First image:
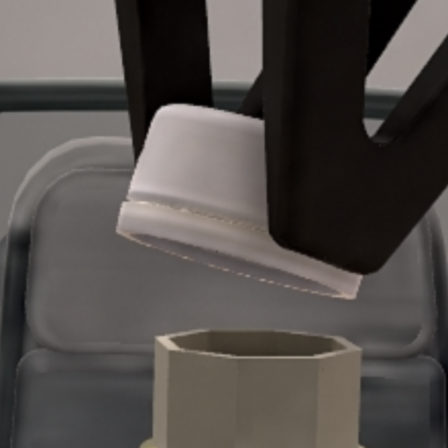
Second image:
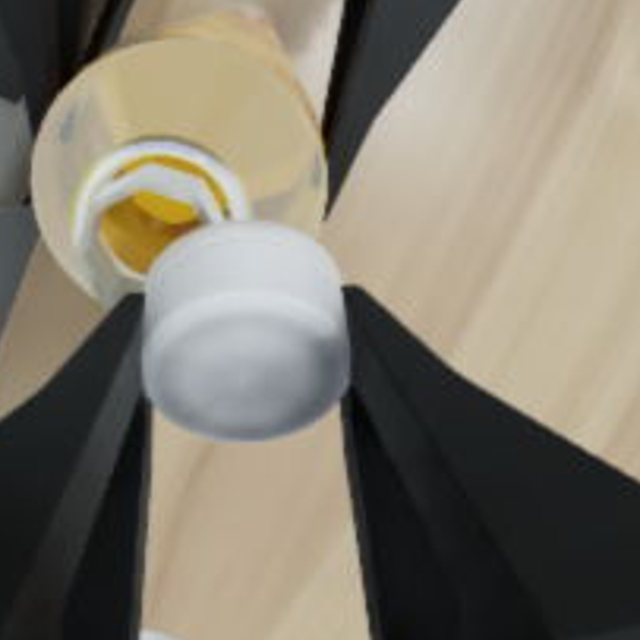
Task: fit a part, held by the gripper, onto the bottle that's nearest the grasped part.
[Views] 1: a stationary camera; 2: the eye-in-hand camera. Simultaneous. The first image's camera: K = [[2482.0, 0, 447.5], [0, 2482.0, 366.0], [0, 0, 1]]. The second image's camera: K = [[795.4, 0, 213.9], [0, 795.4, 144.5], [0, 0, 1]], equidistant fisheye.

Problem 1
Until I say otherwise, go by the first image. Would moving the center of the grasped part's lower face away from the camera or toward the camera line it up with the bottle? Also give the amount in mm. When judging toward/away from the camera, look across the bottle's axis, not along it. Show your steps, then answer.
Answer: The first image: leading end at [235, 264], bottle at [257, 343]
The second image: leading end at [243, 303], bottle at [149, 254]
Let g be the gap along the axis, d the offset away from the first image's camera, and s the offset to the right in the first image
s ≈ -2.8 mm
In the first image it looks 9.4 mm out along the axis: 0.99 g + 0.15 d = 9.4
In the second image it looks 15.6 mm across the axis (right is positive): 0.99 d - 0.13 s = 15.6
Solving: g = 7.2 mm, d = 15.4 mm
So: Toward, 15.4 mm

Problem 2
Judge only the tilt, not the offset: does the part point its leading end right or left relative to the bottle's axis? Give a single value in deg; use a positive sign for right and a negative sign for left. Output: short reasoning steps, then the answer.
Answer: Leading end at [235, 264]
10 mm back along its center line: [258, 185]
If it were straight, that would be at [238, 181]
The difference has a component of 20.0 px right
At about 8.34 px/mm, that's 20.0 / 8.34 = 2.4 mm
Its rear end leans asin(2.4 / 10) = 14° that way, so its leading end points left
So: -14

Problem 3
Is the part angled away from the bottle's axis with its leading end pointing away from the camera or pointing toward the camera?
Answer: Toward

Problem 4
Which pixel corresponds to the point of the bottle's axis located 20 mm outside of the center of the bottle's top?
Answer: [262, 169]

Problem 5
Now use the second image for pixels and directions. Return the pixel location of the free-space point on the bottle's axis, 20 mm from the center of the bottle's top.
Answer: [130, 302]

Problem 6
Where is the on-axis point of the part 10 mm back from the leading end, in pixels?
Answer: [245, 349]

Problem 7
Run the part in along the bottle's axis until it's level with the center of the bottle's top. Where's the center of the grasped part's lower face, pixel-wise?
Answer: [244, 285]

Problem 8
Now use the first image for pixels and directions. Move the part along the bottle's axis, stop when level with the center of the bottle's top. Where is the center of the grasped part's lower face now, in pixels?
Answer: [234, 323]
